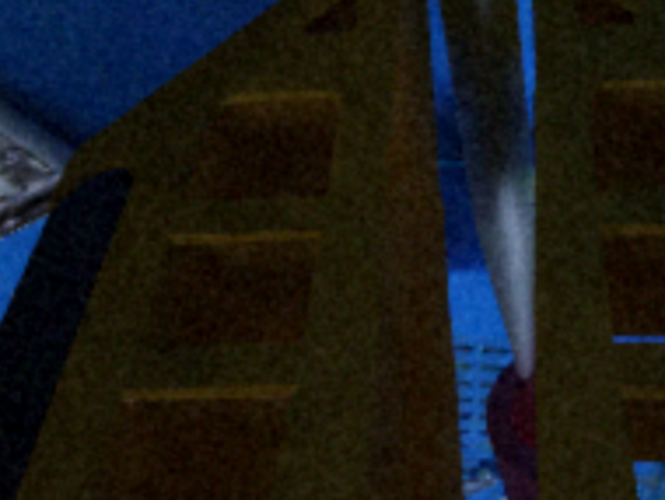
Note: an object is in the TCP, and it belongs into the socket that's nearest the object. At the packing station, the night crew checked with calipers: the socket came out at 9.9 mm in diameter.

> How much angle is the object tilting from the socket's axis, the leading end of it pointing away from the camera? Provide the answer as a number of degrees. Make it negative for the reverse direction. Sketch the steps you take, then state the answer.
If it were straight, the object would be seen about 26° from end-on
It's seen about 28° from end-on
Its tail end leans 28 - 26 = 2° away from the camera, so its leading end points towards the camera
Answer: -2
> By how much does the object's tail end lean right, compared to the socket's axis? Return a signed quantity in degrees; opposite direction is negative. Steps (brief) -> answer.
Leading end at [525, 373]
50 mm back along its center line: [495, 140]
If it were straight, that would be at [475, 154]
The difference has a component of 22.5 px right
At about 8.92 px/mm, that's 22.5 / 8.92 = 2.5 mm
Its tail end leans asin(2.5 / 50) = 3° that way, so its leading end points left
Answer: 3
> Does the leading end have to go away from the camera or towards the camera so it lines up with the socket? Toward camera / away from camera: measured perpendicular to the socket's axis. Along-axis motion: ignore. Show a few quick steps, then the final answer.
Leading end at [525, 373], socket at [546, 412]
Gap along the axis ≈ 1.9 mm
Pushed straight in, it lands at [527, 379]
Its miss has a component of 35.8 px away from the camera
Scale that way ≈ 7.43 px/mm
Offset = 35.8 / 7.43 = 4.8 mm
Answer: Towards
